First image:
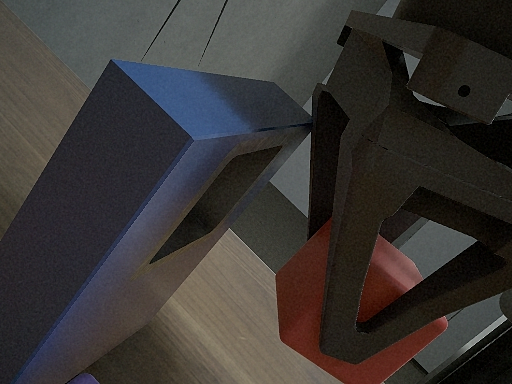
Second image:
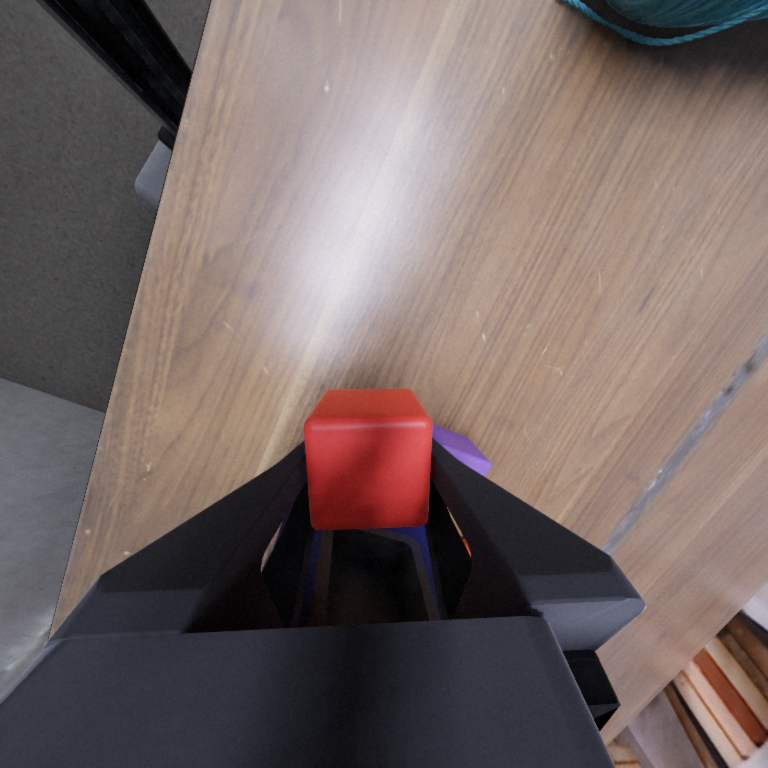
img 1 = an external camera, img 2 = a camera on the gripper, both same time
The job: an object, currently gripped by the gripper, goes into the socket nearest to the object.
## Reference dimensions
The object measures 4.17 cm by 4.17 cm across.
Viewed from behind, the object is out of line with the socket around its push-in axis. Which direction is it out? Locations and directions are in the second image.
Clockwise
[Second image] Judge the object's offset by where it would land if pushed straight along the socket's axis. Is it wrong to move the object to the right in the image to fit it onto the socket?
No
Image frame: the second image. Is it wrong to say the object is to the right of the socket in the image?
Yes
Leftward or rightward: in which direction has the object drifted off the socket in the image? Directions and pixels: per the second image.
Leftward
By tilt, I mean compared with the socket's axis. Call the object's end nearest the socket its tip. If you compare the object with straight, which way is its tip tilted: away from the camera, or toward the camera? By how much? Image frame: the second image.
Away from the camera, 9 degrees
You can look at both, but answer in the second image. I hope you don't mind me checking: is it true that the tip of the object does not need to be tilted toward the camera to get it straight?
No
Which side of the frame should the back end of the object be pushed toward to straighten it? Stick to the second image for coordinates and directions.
Right
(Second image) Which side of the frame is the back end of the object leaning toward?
Left
